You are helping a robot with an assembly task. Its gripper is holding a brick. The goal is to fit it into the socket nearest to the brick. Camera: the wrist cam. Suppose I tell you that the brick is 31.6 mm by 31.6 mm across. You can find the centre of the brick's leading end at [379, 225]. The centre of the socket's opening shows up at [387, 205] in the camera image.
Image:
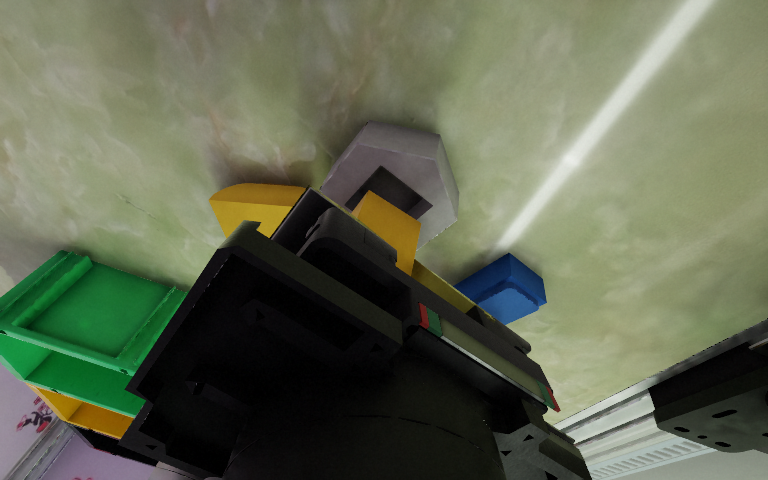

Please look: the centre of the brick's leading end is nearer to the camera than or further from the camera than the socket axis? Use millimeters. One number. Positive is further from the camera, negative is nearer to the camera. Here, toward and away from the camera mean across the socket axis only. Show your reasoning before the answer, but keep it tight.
Leading end at [379, 225], socket at [387, 205]
Gap along the axis ≈ 2.6 mm
Pushed straight in, it lands at [380, 222]
Its miss has a component of 18.0 px further from the camera
Scale that way ≈ 1.49 px/mm
Offset = 18.0 / 1.49 = 12.1 mm
Answer: +12.1

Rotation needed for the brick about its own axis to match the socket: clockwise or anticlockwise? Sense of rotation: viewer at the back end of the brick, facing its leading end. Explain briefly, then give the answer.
Across its leading end, its midline runs from [353, 209] to [404, 240]
Matched to the socket, that would run from [355, 207] to [402, 242]
So it's rolled about 5° anticlockwise
Answer: Clockwise

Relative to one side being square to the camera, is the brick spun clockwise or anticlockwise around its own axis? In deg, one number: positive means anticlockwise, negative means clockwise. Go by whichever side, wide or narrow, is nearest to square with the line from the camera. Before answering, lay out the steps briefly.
Across its leading end, its midline runs from [353, 209] to [404, 240]
Square to the camera, that would run from [350, 215] to [408, 234]
So it's rolled about 17° clockwise
Answer: -17

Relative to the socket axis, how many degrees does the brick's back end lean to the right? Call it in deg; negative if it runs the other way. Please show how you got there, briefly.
Leading end at [379, 225]
10 mm back along its center line: [375, 238]
If it were straight, that would be at [375, 238]
The difference has a component of 0.2 px to the left
At about 1.99 px/mm, that's 0.2 / 1.99 = 0.1 mm
Its back end leans asin(0.1 / 10) = 1° that way, so its leading end points to the right
Answer: -1

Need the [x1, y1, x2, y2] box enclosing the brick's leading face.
[340, 189, 421, 256]

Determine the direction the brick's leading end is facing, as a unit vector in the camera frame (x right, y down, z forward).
[0.20, -0.66, 0.72]

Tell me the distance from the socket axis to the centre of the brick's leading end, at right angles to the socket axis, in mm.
12.1
